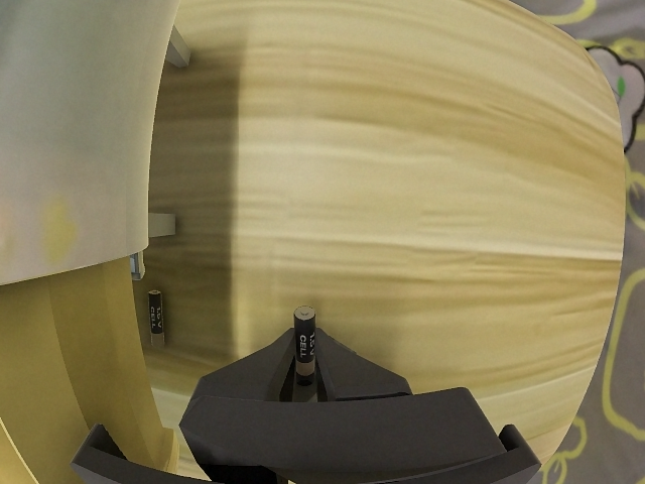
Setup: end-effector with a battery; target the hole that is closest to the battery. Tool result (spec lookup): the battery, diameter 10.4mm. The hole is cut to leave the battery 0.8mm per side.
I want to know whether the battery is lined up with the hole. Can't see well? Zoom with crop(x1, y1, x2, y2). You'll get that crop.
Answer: crop(240, 300, 350, 410)
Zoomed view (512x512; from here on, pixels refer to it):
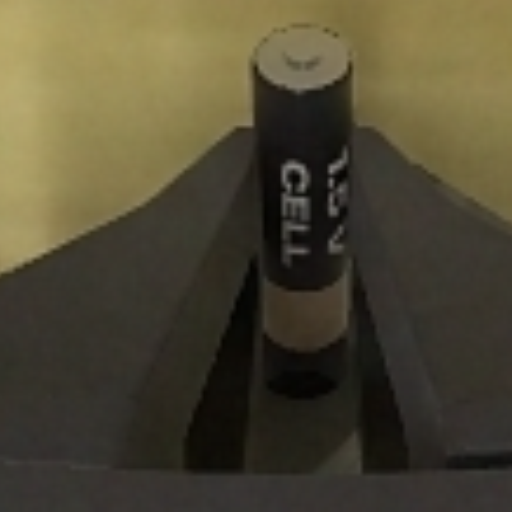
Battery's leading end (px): [304, 319]
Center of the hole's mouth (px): [301, 357]
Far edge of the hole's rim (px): [301, 317]
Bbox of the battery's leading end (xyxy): [260, 285, 347, 353]
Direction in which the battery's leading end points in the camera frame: [-0.04, 0.88, 0.47]
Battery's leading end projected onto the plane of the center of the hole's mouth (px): [304, 333]
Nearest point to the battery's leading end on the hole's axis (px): [301, 343]
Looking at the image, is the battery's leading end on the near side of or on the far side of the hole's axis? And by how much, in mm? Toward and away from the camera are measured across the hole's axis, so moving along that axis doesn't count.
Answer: 4 mm to the far side
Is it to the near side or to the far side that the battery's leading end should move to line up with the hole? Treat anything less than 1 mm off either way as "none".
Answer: Near side
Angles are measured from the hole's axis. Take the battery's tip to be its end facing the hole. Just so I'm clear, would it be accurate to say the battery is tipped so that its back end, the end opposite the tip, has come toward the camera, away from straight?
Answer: No
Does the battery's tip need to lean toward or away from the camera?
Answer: It needs to lean away from the camera.
